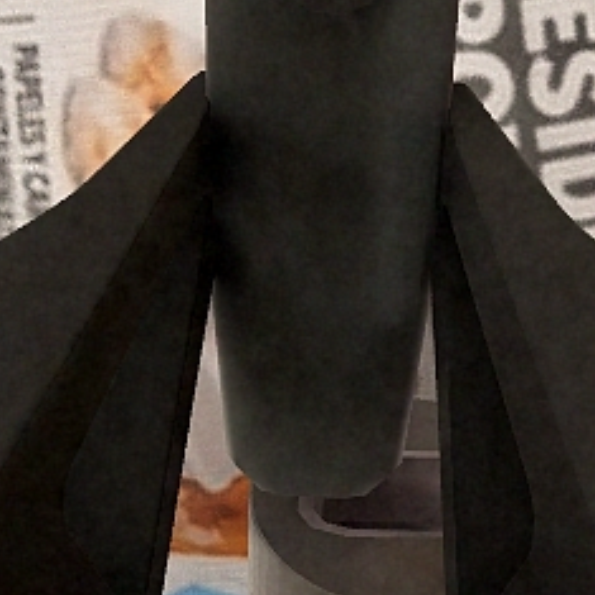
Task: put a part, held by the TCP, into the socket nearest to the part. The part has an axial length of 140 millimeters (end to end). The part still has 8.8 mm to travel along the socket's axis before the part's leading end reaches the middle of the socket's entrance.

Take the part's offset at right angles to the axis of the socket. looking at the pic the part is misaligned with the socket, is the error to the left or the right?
to the left

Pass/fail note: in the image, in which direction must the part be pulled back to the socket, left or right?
Right

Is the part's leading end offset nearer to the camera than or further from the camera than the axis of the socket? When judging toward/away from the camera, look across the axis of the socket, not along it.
nearer

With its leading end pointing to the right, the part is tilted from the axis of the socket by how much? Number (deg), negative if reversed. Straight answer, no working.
1.3
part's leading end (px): (313, 473)
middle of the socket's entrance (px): (397, 492)
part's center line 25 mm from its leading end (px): (318, 365)
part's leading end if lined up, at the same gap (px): (403, 461)
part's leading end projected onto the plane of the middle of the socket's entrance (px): (311, 504)
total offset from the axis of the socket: 14 mm
